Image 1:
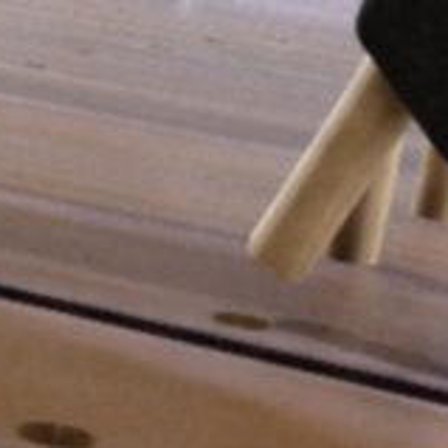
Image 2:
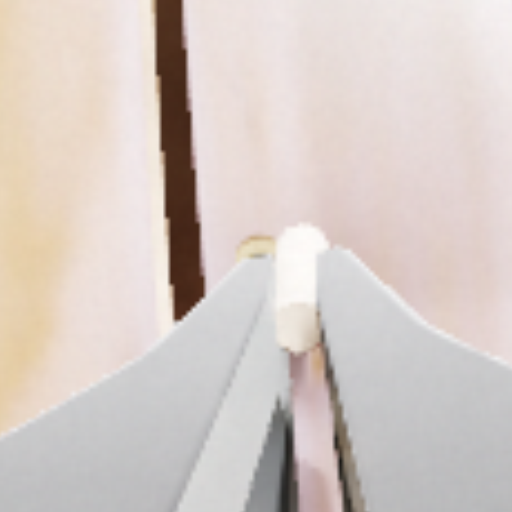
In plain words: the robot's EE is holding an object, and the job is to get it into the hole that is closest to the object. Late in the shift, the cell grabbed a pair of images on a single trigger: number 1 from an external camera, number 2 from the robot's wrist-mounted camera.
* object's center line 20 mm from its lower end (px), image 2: [300, 296]
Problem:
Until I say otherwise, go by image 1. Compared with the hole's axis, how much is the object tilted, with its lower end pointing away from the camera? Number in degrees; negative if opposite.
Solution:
10
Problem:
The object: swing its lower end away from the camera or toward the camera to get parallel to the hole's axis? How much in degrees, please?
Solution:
10° toward
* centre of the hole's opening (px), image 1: [243, 321]
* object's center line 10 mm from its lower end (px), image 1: [340, 164]
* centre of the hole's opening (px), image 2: [259, 256]
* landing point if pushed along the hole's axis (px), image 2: [302, 254]
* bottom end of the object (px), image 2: [302, 248]
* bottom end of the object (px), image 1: [272, 265]
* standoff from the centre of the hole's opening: 4 mm
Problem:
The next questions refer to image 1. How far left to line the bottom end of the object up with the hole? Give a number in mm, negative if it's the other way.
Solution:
1
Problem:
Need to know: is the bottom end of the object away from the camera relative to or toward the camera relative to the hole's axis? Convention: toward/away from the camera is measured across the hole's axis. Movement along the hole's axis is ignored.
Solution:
away
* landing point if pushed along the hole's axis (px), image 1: [263, 313]
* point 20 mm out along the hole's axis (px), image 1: [292, 71]
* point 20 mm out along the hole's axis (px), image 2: [255, 222]
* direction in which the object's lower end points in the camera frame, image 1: [-0.44, 0.72, 0.54]
